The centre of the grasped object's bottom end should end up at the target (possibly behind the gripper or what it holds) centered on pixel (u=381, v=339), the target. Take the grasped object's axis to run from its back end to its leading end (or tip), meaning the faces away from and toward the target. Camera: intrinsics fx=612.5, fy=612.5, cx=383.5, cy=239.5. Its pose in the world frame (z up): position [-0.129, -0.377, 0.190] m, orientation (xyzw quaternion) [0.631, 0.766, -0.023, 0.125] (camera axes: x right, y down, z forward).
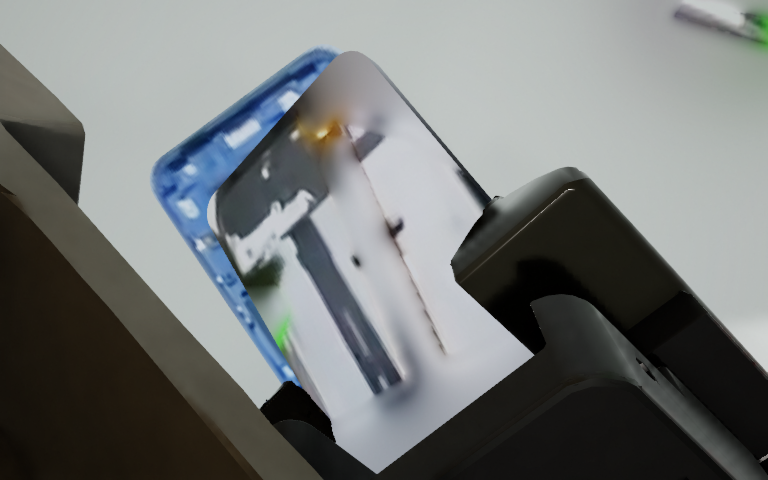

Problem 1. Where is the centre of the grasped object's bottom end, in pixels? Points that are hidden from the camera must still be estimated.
(418,331)
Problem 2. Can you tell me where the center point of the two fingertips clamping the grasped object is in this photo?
(399,314)
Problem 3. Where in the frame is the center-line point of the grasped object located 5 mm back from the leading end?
(410,332)
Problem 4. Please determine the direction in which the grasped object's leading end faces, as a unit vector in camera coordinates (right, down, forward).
[0.44, 0.06, 0.89]
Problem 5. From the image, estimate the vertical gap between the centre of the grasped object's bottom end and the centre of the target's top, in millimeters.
23.0 mm
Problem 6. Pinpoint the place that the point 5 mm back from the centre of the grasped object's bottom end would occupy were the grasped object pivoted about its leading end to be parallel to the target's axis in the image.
(414,336)
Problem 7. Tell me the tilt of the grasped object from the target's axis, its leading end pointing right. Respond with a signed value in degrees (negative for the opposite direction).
14
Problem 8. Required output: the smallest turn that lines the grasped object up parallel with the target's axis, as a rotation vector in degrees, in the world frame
[-16, 7, 0]
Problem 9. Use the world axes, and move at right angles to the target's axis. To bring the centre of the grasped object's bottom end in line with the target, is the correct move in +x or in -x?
+x
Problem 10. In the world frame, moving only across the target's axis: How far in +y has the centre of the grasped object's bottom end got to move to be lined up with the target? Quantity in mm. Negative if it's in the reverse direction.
-13.3
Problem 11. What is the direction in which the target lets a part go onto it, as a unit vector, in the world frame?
[0.00, 0.00, -1.00]
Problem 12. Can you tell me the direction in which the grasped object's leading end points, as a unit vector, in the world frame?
[0.13, 0.27, -0.96]
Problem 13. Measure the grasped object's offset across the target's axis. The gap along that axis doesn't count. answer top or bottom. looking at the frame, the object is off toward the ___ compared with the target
top
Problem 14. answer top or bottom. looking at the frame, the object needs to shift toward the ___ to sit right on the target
bottom
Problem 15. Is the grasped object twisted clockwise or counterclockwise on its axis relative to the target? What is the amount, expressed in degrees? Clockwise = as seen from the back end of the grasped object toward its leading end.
Counterclockwise, 9°
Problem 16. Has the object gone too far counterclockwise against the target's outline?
Yes
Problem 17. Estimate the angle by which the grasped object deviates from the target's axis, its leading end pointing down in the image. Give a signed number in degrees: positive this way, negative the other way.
10
